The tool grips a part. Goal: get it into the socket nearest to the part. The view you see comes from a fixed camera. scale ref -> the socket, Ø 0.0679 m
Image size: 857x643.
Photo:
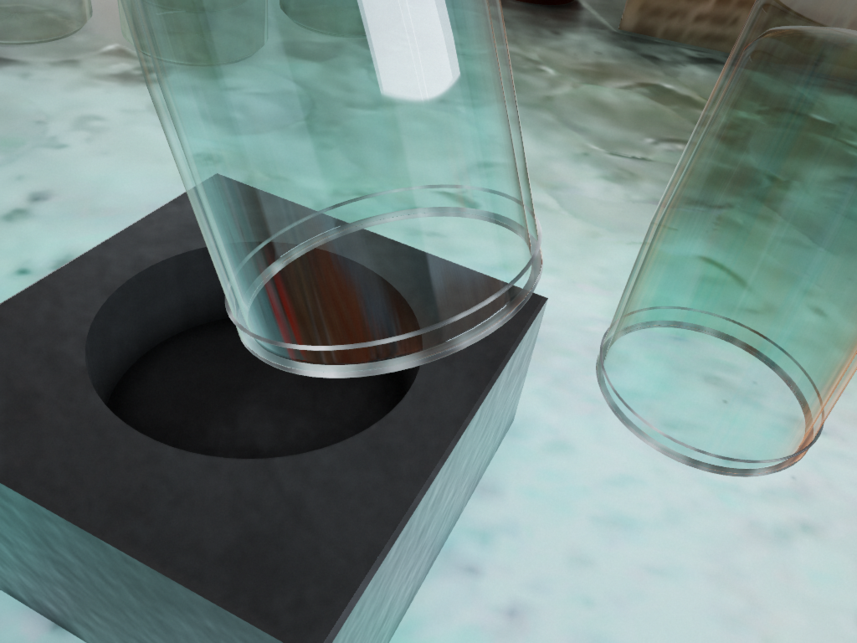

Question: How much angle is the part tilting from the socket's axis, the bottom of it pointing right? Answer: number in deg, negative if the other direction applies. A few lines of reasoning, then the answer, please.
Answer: Bottom at [389, 283]
50 mm back along its center line: [324, 39]
If it were straight, that would be at [416, 45]
The difference has a component of 90.5 px left
At about 5.88 px/mm, that's 90.5 / 5.88 = 15.4 mm
Its back end leans asin(15.4 / 50) = 18° that way, so its bottom points right
So: +18

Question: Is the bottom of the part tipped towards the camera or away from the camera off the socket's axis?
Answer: Towards

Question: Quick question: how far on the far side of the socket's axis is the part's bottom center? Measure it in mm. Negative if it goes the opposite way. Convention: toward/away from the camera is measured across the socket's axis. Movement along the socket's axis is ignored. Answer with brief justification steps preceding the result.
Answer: Bottom at [389, 283], socket at [261, 332]
Gap along the axis ≈ 11.2 mm
Pushed straight in, it lands at [384, 324]
Its miss has a component of 13.4 px away from the camera
Scale that way ≈ 3.02 px/mm
Offset = 13.4 / 3.02 = 4.4 mm
So: +4.4
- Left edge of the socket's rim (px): [90, 324]
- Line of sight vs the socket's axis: 49°
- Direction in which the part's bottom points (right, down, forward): [0.20, 0.83, 0.53]
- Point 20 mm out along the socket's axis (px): [259, 253]
